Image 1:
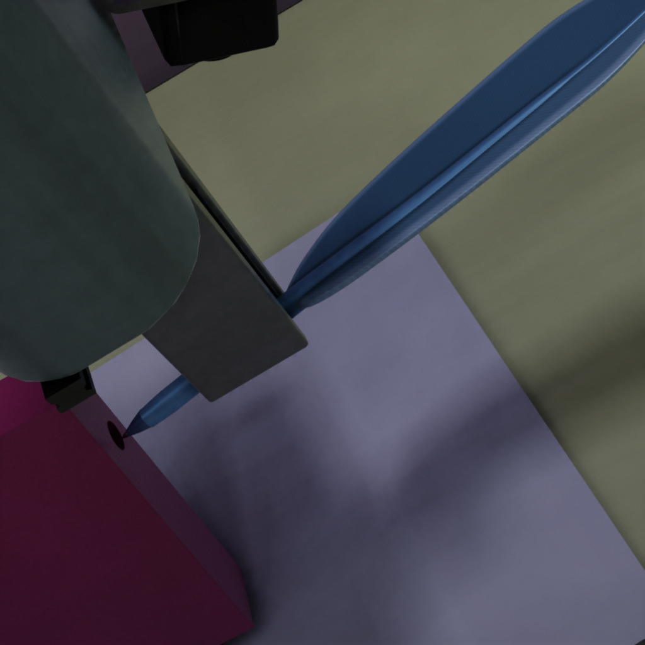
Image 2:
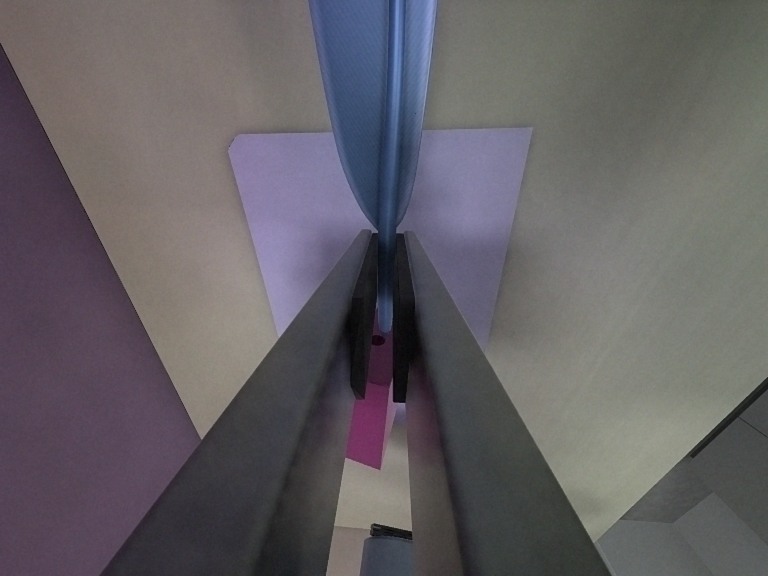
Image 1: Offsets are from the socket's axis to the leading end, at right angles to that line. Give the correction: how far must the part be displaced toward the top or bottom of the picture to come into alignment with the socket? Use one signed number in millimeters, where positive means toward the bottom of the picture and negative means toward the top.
-1 mm
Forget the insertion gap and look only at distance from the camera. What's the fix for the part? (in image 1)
Move it away from the camera.
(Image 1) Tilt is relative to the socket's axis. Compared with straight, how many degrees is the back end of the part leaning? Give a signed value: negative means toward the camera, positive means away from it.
-7°
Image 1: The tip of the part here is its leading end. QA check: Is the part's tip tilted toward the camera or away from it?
The tip is tilted 7° away from the camera.
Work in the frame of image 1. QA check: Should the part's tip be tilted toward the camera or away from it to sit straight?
The tip should be tilted 7° toward the camera.
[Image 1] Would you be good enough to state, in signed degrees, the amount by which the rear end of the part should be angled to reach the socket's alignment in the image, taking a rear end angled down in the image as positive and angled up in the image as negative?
+10°
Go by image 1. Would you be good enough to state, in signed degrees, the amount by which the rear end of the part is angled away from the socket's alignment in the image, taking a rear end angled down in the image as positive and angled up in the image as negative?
-10°
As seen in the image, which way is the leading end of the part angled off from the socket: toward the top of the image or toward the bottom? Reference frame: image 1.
bottom
